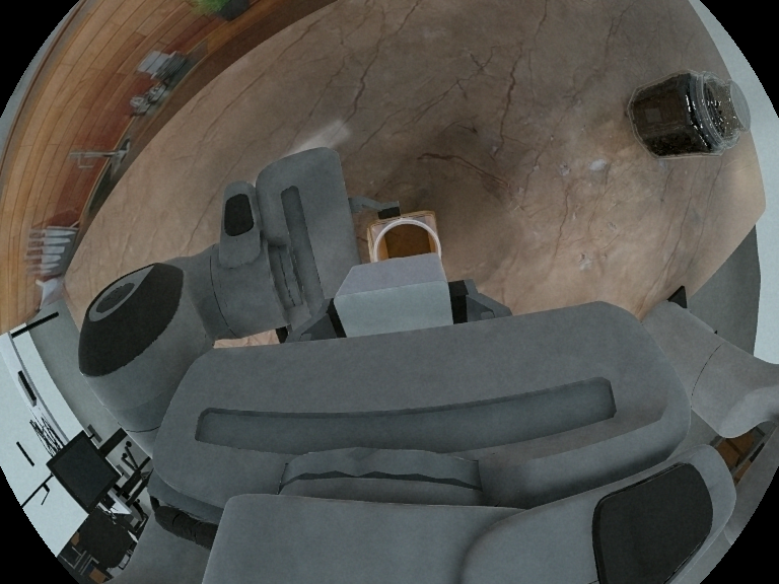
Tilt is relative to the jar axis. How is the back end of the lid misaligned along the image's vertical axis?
Tilted down
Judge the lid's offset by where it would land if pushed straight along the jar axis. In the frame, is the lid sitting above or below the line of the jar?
Below
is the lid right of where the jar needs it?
no
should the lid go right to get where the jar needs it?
yes
